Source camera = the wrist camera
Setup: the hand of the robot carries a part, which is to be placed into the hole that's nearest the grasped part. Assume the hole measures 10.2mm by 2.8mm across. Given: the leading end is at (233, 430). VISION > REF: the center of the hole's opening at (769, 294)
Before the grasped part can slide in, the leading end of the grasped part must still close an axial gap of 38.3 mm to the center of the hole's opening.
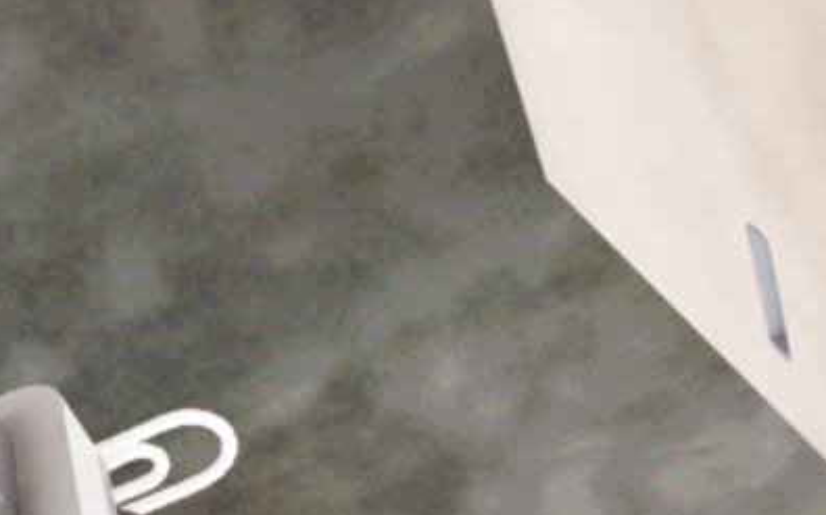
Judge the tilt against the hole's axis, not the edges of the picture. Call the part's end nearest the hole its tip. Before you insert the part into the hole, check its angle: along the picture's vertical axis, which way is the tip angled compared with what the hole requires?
Down
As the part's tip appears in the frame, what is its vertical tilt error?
Tip tilted down
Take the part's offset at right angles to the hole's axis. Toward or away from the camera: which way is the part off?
Away from the camera
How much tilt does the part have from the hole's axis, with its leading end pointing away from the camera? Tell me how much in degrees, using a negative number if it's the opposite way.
-3
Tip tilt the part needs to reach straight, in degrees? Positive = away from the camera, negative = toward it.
+3°
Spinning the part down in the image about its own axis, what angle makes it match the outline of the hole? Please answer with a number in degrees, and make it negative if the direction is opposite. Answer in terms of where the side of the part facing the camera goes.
-9
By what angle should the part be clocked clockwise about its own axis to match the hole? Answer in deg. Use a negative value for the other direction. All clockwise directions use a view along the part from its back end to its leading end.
-9
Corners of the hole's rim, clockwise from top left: (747, 227), (768, 244), (790, 358), (770, 339)
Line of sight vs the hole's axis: 72°
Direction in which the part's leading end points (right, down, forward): [0.90, -0.40, -0.16]
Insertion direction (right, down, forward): [0.90, -0.43, -0.11]
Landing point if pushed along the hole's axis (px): (714, 197)
